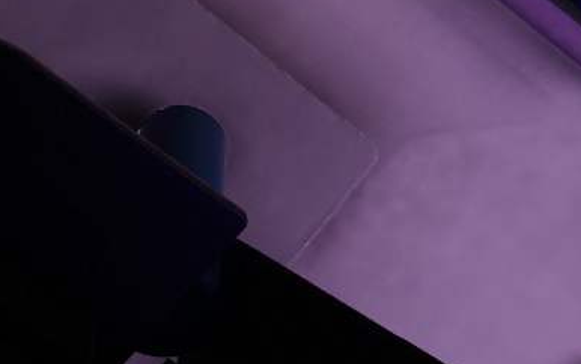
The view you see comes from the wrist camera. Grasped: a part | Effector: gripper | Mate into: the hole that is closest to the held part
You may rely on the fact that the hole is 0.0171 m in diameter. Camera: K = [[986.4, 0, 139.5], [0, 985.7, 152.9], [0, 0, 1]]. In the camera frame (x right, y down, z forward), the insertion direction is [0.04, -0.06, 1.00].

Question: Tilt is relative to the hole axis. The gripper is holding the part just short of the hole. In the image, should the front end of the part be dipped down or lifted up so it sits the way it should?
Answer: down

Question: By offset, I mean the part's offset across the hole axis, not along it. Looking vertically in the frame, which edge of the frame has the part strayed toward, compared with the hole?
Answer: The top edge
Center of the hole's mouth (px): (179, 150)
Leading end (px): (182, 143)
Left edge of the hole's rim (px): (133, 150)
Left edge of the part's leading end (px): (138, 142)
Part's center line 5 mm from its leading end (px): (180, 157)
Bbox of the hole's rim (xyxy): [134, 105, 225, 196]
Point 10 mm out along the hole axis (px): (179, 154)
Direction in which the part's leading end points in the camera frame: [0.10, -0.48, 0.87]

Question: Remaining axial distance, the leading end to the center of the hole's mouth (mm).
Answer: Hard to tell from nearly end-on: about 0 to 15 mm. A side view would help.
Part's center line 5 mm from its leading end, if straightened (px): (182, 145)
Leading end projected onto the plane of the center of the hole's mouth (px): (181, 141)
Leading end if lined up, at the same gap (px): (179, 153)
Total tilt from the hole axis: 25°
